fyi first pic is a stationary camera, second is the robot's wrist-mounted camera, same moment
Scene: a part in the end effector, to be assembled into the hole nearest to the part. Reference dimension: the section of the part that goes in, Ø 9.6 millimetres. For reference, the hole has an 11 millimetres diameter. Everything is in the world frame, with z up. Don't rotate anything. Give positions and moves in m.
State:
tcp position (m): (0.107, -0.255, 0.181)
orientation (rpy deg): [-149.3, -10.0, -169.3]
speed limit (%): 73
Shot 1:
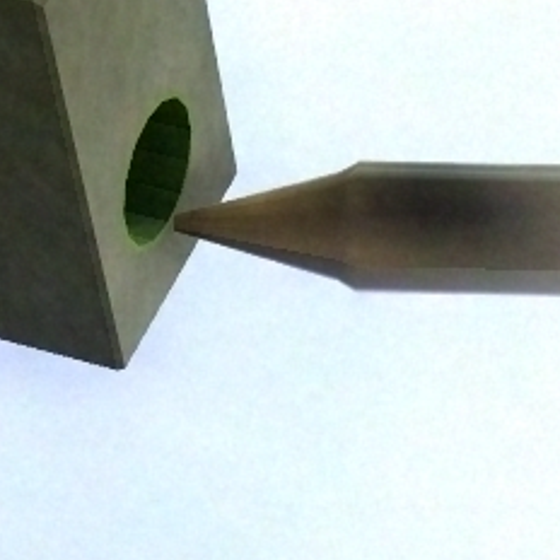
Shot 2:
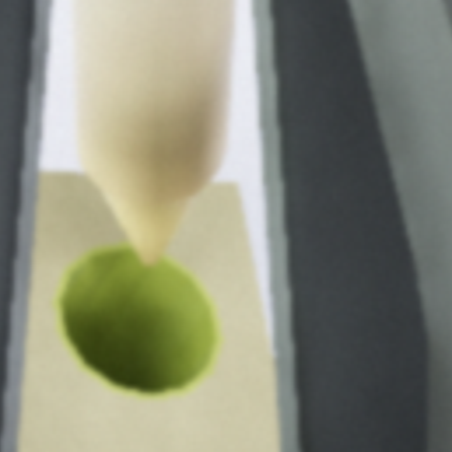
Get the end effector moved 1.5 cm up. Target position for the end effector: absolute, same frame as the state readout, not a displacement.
(0.107, -0.255, 0.196)
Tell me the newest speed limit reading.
73%
